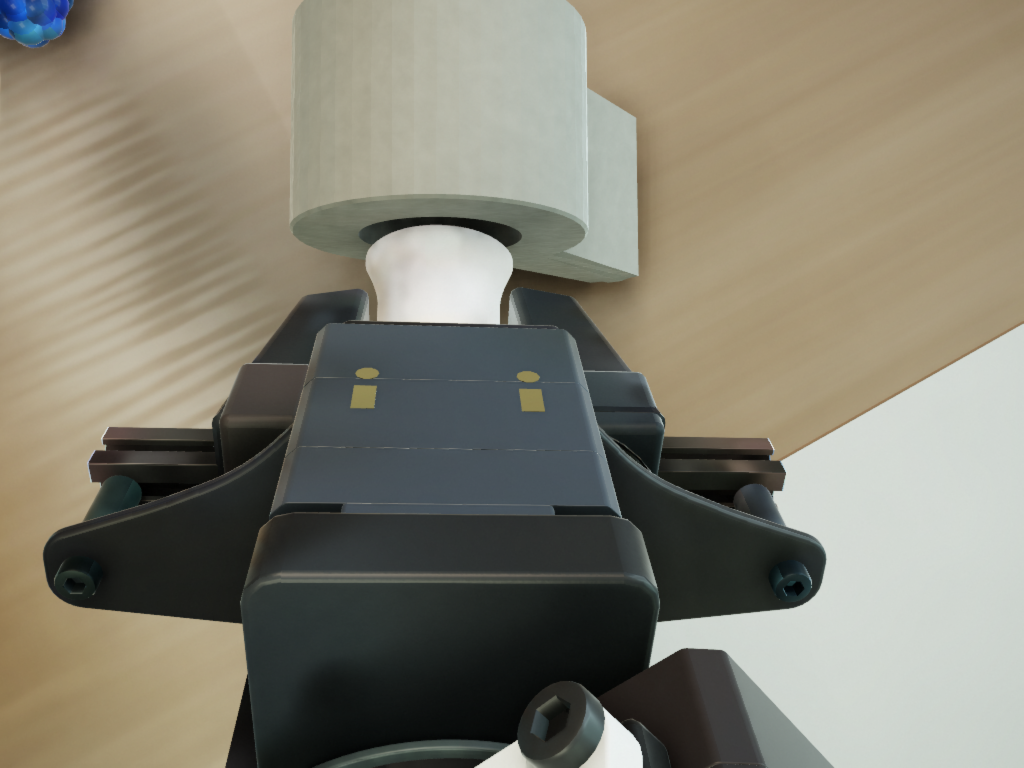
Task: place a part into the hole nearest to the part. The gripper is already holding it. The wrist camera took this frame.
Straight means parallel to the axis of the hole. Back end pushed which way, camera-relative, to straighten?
Away from the camera.
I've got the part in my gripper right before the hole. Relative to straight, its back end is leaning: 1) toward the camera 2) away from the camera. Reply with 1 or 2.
1
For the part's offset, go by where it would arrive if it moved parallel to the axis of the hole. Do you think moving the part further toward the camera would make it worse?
No
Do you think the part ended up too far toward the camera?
No
